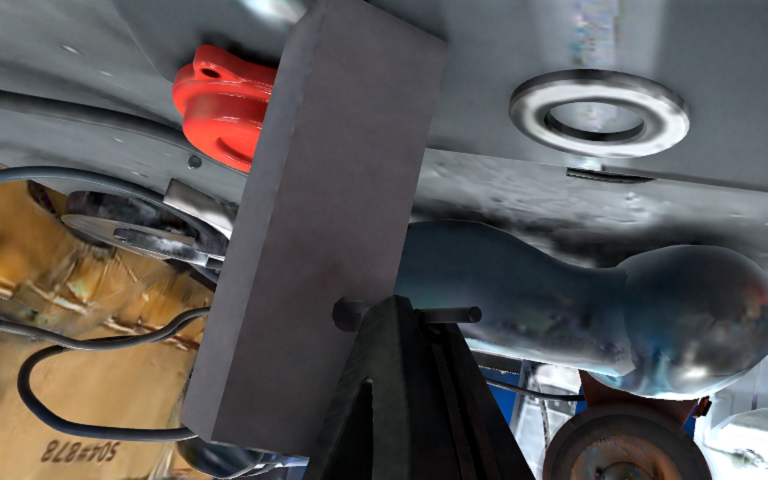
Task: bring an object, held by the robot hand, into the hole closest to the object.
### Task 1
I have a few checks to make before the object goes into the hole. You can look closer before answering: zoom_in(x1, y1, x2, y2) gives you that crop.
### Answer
zoom_in(290, 230, 440, 380)
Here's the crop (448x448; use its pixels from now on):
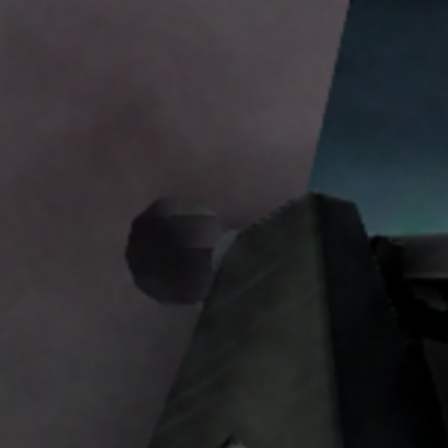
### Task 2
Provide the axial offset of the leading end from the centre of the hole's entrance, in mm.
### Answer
1 mm
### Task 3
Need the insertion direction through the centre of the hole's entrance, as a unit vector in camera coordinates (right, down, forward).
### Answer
[-0.46, 0.09, 0.89]
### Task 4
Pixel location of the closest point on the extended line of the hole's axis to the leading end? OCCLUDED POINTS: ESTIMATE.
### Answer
(184, 251)
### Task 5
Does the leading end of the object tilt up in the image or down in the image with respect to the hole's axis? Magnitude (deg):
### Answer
Down, 1°
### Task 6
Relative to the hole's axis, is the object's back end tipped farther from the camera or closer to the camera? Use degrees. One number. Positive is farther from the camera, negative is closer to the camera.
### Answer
0
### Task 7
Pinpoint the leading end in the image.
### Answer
(237, 260)
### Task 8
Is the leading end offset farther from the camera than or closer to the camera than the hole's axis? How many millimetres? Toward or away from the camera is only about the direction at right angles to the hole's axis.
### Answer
Farther, 4 mm
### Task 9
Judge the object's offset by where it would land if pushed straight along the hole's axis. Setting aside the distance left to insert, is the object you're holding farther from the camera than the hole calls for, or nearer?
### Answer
Farther
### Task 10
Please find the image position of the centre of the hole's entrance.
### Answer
(177, 251)
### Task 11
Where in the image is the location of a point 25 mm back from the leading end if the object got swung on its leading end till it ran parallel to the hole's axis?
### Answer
(431, 265)
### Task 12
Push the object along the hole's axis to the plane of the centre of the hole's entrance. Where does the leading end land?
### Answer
(230, 260)
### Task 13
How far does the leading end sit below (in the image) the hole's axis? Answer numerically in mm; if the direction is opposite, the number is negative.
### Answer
1
